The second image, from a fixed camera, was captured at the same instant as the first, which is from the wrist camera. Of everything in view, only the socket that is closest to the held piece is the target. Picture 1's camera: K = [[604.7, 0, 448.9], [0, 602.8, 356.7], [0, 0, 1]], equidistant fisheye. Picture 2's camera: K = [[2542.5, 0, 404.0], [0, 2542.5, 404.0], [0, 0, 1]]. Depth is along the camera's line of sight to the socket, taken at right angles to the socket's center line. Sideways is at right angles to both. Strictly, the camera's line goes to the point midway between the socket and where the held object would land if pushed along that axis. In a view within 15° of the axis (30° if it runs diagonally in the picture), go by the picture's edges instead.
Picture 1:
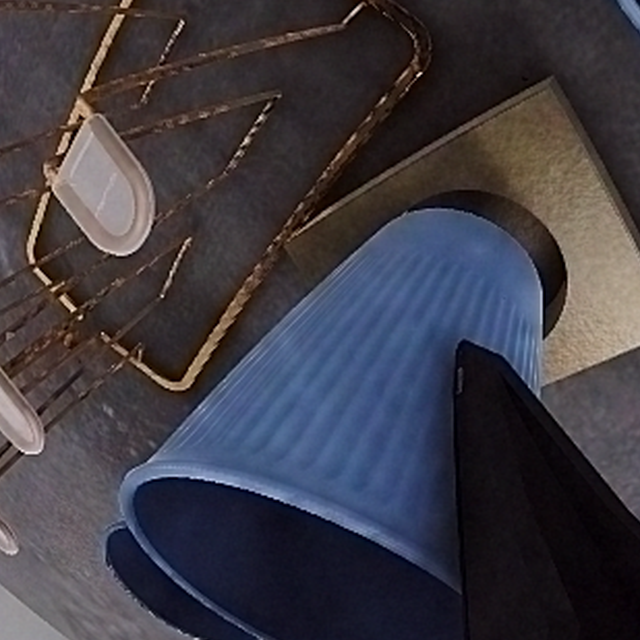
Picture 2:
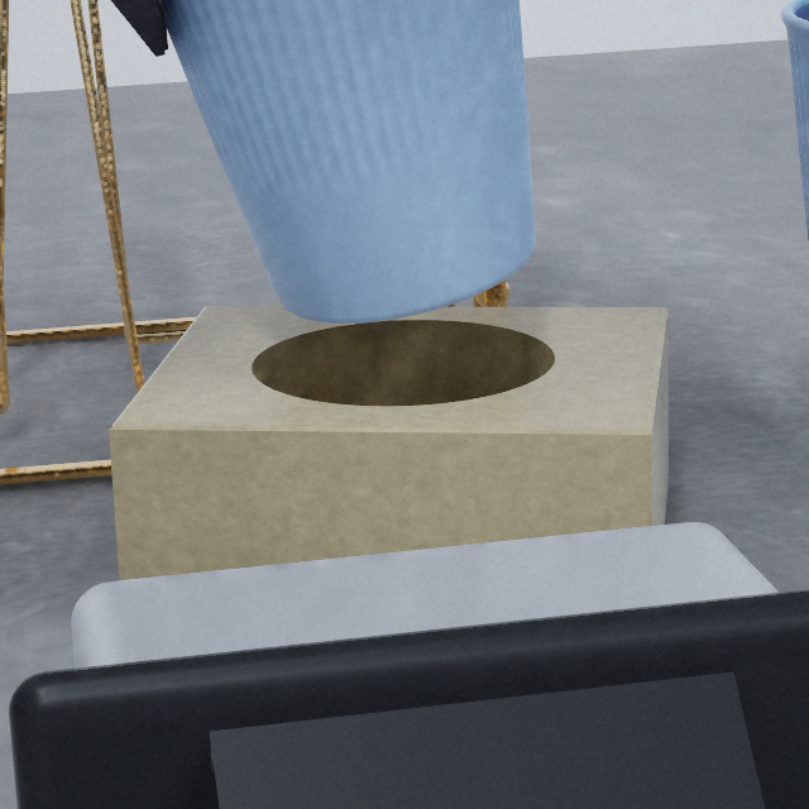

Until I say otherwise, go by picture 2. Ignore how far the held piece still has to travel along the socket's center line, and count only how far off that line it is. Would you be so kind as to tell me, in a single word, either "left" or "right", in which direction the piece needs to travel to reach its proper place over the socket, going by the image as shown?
left
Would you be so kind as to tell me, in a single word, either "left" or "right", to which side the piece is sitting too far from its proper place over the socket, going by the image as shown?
right
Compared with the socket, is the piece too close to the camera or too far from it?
Too far
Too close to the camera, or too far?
Too far.
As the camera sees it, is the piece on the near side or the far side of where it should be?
the far side
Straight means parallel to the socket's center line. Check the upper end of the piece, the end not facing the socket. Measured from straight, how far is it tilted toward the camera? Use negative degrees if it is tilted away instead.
5°
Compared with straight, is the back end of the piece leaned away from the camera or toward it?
Toward the camera
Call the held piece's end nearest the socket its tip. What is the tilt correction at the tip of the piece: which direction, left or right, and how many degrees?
Left, 11°
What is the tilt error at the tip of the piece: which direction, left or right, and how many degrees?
Right, 11°
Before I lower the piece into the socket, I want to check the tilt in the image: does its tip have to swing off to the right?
No
